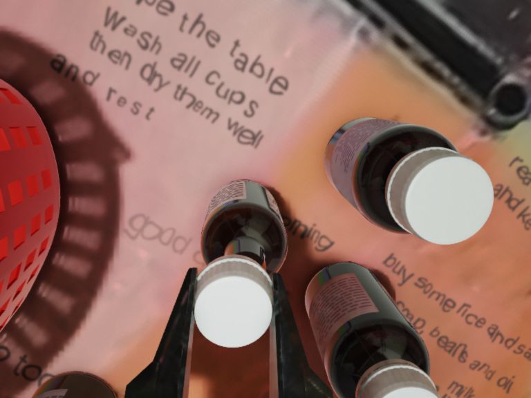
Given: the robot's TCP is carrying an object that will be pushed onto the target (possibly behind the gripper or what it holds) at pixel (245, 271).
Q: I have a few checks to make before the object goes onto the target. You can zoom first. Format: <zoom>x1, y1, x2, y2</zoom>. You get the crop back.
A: <zoom>160, 220, 310, 370</zoom>
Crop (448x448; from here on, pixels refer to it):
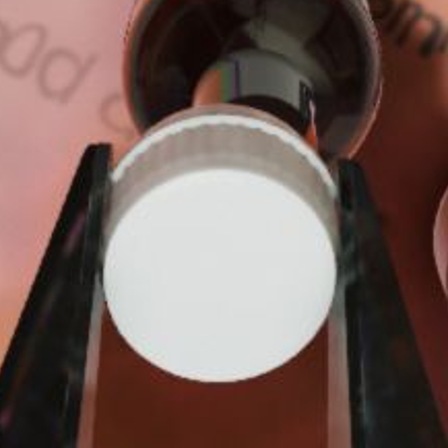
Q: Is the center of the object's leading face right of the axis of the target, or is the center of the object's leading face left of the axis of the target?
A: left
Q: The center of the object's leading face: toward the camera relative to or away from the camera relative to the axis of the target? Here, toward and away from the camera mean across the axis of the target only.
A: toward
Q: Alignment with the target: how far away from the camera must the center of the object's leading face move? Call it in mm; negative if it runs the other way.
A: 4.7
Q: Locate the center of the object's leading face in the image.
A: (220, 204)
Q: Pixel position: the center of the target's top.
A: (255, 153)
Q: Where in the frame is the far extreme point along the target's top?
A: (256, 211)
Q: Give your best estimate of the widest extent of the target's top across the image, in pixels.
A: 124
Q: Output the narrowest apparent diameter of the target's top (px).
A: 115
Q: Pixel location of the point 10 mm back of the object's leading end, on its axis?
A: (220, 251)
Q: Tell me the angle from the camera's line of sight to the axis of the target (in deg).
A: 22
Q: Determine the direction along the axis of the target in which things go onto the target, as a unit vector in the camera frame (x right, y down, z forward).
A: [-0.06, -0.22, 0.97]
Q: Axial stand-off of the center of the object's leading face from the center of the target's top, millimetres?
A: 25.2 mm
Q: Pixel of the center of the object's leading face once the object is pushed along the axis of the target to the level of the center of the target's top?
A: (222, 115)
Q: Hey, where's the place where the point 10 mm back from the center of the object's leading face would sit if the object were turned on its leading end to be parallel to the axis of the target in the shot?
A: (219, 250)
